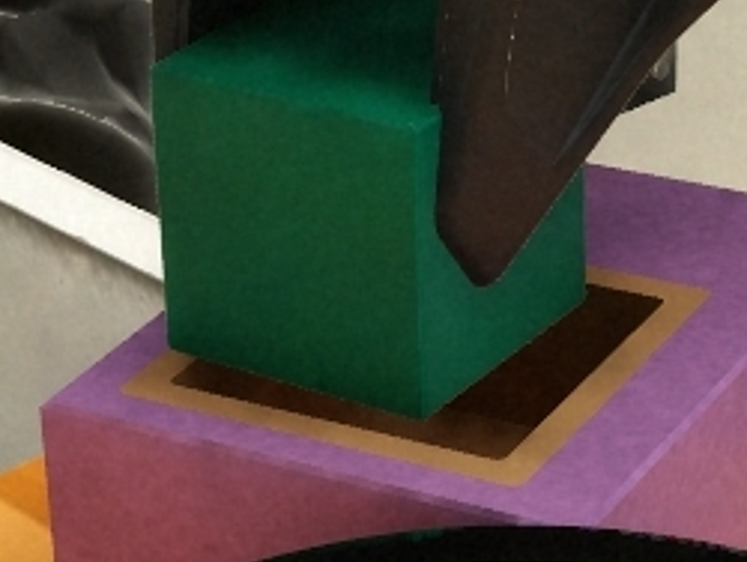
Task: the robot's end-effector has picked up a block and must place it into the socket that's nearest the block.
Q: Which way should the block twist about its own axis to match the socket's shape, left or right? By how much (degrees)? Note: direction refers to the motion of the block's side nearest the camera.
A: right, 5 degrees

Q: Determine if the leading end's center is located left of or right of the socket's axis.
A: left

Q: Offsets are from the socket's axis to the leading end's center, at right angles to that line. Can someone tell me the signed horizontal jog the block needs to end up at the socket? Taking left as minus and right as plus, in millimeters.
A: +4 mm

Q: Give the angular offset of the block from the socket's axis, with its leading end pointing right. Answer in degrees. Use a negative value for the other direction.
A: 0

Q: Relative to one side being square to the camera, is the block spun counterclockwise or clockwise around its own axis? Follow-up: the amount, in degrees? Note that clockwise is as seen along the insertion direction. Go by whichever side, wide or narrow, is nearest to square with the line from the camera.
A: clockwise, 35 degrees

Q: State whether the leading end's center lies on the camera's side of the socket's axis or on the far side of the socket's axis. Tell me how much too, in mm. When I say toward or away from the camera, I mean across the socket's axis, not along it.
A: far side, 2 mm
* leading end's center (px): (378, 326)
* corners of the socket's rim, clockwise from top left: (166, 383), (350, 234), (667, 299), (501, 461)
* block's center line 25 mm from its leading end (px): (369, 82)
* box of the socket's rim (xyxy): [166, 234, 667, 461]
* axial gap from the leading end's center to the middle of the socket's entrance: 0 mm
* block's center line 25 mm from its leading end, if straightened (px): (368, 83)
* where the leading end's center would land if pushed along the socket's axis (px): (378, 331)
